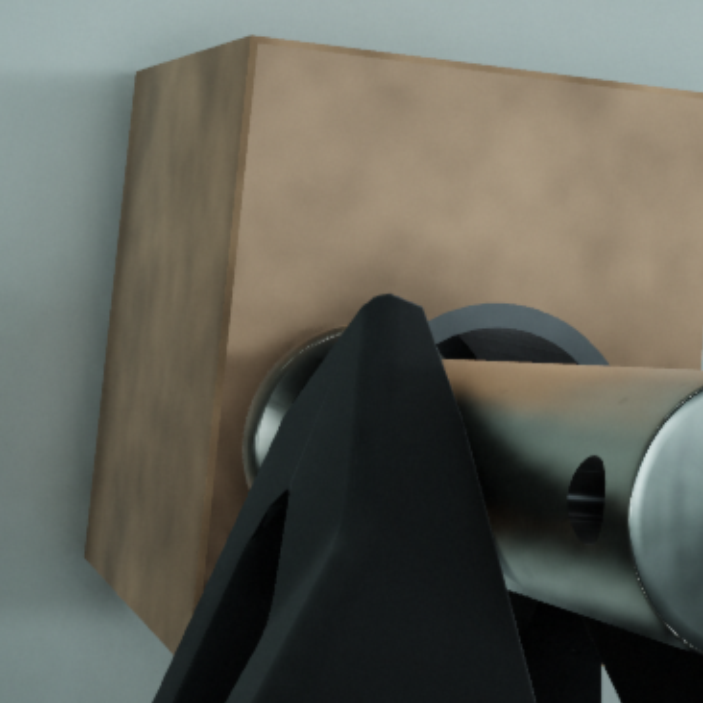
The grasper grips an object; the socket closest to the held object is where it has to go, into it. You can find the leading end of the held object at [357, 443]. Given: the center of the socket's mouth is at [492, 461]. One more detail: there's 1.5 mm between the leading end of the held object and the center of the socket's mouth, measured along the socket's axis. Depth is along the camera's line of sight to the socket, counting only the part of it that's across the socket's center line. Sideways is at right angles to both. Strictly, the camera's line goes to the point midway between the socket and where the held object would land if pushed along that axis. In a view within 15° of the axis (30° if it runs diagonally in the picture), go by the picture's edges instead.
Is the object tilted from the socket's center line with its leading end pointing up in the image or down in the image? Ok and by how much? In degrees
4° down
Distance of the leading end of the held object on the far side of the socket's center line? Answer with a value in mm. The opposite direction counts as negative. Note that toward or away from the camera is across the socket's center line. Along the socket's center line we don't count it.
-11.9
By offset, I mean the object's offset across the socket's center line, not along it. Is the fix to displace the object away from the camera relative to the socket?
Yes
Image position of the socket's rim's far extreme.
[604, 505]
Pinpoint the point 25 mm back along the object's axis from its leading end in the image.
[471, 464]
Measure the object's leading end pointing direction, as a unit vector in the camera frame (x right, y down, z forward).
[-0.40, 0.12, 0.91]
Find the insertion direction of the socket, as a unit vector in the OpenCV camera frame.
[-0.40, 0.06, 0.92]
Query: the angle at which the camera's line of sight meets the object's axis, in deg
18
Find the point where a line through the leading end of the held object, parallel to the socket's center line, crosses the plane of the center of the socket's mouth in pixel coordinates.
[351, 441]
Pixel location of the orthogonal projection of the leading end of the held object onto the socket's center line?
[499, 464]
